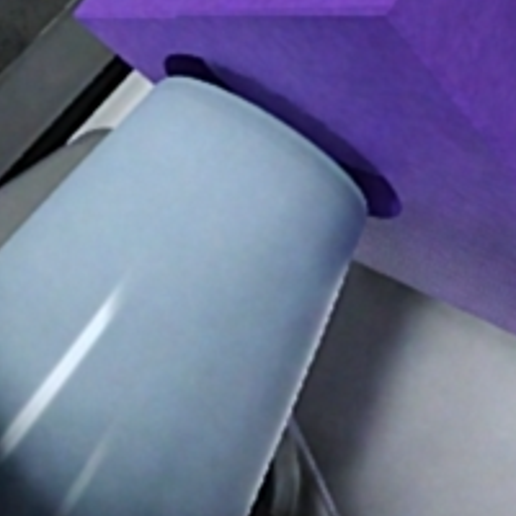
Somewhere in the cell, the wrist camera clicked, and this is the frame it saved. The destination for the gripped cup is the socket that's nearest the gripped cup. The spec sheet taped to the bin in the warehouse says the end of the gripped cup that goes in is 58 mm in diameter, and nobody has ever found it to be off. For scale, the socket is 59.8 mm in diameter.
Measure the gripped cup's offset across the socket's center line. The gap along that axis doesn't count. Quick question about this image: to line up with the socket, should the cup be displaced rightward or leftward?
It should be displaced rightward.
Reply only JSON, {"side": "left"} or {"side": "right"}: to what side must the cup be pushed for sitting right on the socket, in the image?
{"side": "right"}
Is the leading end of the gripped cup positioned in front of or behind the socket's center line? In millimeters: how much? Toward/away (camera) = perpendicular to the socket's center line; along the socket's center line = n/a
Hard to tell from this view: probably between 1.0 mm behind and 12.0 mm behind. A closer look or another angle would help.
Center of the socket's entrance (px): (275, 139)
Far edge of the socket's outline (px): (259, 161)
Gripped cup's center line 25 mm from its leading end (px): (201, 239)
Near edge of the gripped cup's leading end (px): (280, 117)
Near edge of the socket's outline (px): (298, 106)
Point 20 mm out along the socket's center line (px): (224, 216)
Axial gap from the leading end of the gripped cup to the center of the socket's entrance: 1.4 mm
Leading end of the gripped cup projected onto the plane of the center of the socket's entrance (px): (265, 141)
